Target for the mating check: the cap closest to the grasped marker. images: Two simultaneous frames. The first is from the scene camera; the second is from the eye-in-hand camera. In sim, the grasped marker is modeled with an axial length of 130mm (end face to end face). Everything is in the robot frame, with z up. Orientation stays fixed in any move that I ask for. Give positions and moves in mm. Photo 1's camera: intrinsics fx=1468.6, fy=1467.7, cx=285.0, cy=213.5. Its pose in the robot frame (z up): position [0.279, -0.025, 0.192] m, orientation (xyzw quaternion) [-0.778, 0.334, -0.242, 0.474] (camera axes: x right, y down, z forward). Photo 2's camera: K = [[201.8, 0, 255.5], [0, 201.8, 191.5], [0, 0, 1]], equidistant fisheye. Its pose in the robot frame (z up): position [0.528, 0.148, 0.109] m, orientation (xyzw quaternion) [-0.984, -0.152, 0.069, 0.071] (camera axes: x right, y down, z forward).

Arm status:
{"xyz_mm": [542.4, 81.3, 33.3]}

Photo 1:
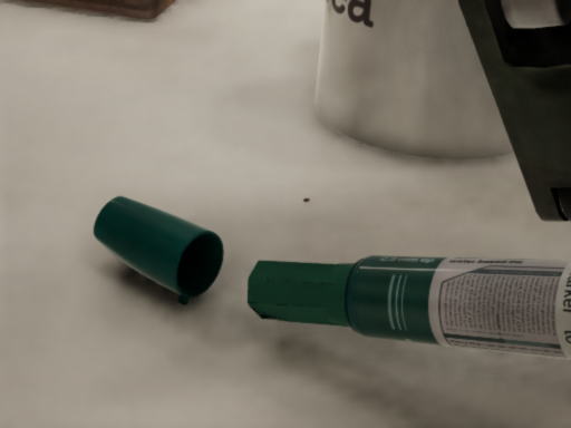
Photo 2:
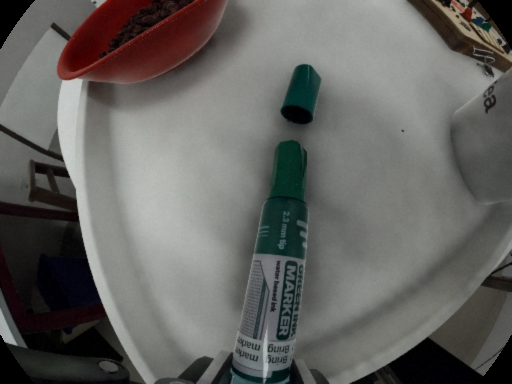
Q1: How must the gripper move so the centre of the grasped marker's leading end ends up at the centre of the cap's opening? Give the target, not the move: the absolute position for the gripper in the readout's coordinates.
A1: [539.9, 101.4, 33.3]
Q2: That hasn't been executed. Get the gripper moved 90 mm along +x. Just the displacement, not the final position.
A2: [90.0, 0.0, 0.0]
